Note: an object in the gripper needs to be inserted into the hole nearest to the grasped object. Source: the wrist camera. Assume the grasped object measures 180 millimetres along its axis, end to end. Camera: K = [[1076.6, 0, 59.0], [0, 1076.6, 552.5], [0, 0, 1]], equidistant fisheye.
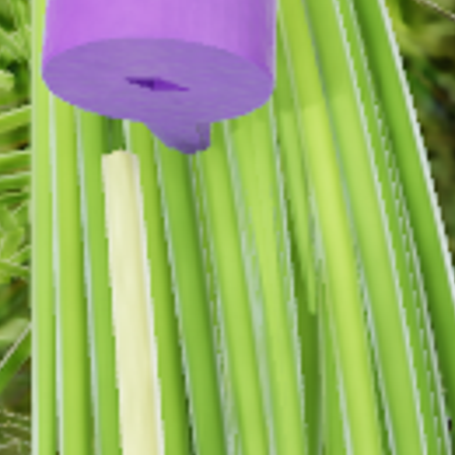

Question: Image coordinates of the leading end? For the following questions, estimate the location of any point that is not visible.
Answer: (119, 149)
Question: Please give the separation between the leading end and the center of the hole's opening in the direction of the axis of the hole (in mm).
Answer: 5.1 mm
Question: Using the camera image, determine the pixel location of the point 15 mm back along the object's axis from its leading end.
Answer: (125, 274)
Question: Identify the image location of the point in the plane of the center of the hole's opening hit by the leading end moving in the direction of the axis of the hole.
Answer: (122, 108)
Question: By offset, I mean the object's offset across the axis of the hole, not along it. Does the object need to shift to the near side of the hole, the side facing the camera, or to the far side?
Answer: near
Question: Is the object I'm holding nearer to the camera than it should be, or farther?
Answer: It's farther than it should be.
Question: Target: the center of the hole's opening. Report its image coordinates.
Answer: (157, 84)
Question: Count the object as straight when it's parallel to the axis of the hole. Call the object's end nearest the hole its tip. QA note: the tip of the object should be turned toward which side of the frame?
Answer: Right
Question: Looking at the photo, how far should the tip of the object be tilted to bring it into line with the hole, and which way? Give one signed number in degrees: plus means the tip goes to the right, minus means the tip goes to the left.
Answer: 6°
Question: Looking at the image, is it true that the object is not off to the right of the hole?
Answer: Yes
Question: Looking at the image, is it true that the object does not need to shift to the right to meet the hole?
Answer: No
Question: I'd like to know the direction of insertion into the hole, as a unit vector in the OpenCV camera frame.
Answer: [0.07, -1.00, -0.05]
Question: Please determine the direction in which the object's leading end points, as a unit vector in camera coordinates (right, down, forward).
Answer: [-0.03, -1.00, 0.04]
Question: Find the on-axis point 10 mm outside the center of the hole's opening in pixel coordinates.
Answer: (151, 171)
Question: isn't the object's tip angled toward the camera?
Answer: no
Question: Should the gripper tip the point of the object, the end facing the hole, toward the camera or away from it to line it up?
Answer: Toward the camera
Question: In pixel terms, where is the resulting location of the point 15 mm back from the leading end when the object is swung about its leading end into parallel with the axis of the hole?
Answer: (110, 277)
